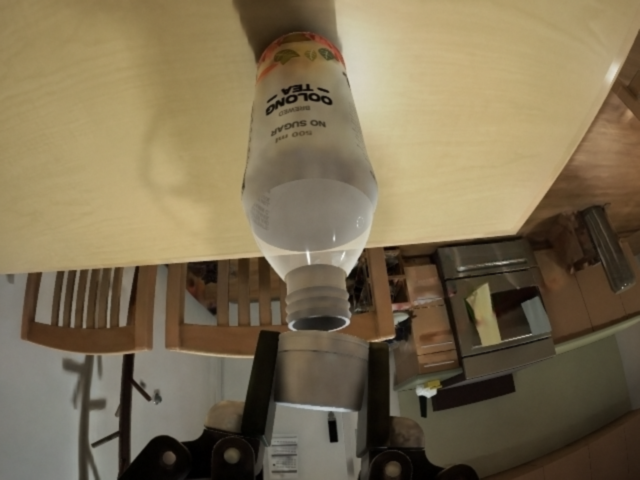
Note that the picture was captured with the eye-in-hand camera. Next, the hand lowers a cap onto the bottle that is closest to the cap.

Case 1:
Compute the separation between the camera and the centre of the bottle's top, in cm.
13.3 cm

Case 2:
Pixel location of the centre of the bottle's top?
(319, 324)

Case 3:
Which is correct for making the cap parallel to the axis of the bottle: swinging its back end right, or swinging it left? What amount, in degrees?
Right, 10 deg

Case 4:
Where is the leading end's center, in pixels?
(323, 343)

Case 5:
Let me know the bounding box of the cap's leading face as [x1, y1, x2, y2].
[277, 329, 370, 353]

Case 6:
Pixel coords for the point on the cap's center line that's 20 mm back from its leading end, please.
(318, 399)

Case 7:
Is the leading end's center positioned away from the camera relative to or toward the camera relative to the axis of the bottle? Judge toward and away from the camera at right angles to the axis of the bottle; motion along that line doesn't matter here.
Toward

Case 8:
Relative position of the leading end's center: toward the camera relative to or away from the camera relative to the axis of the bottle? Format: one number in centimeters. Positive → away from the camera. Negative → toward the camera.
-1.42

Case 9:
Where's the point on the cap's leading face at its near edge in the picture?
(323, 330)

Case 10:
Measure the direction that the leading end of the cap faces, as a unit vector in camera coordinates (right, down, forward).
[0.10, -0.85, 0.52]

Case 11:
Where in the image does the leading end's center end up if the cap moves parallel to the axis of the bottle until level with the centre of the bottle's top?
(321, 313)

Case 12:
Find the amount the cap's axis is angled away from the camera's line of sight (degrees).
76 deg
